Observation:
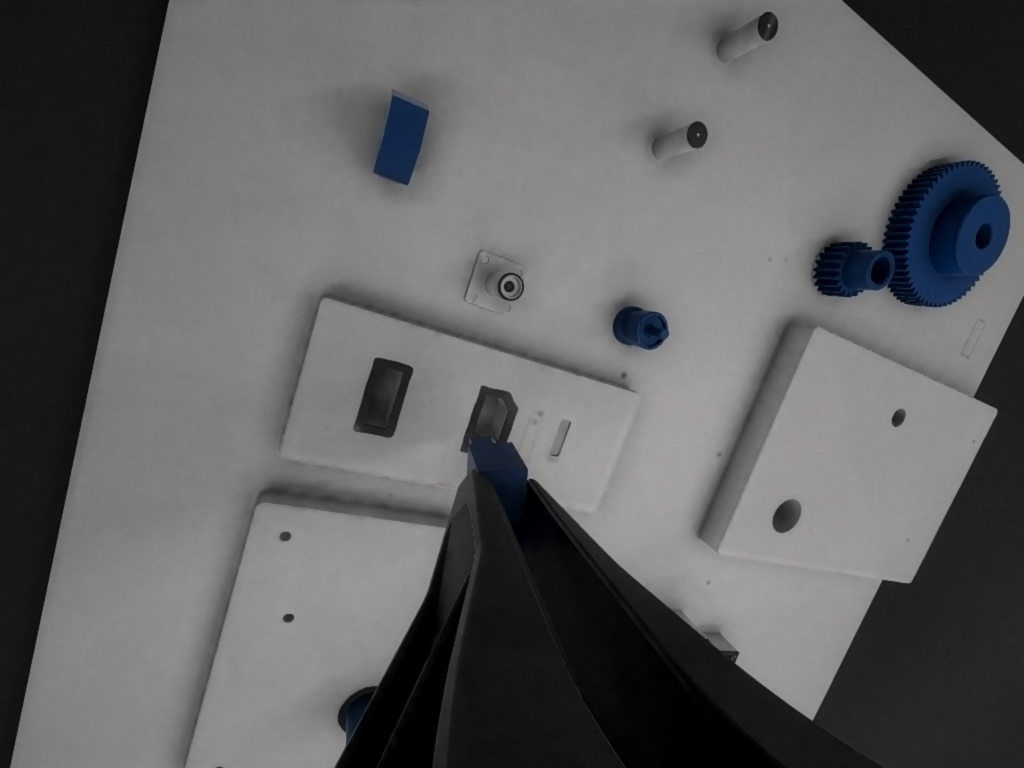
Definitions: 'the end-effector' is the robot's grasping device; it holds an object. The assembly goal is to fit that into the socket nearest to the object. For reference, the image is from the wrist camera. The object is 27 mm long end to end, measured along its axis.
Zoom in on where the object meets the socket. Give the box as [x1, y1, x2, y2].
[390, 360, 550, 520]
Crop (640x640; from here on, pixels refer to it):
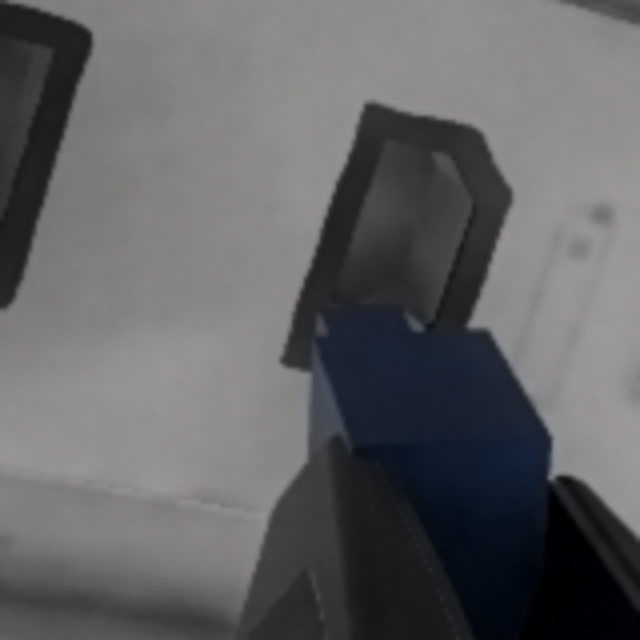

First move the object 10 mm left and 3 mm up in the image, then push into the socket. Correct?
No. That move goes the wrong way. Tilt the object's rear end 5.2° right, pivoting on its leading end. Move the object 10 mm right and 3 mm up in the image. Then guide it straight in.
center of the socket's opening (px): [404, 253]
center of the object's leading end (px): [367, 412]
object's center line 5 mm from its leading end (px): [379, 442]
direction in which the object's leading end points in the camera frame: [-0.23, -0.26, 0.94]
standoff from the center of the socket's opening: 23 mm
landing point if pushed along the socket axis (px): [295, 302]
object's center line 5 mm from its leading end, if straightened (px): [385, 440]
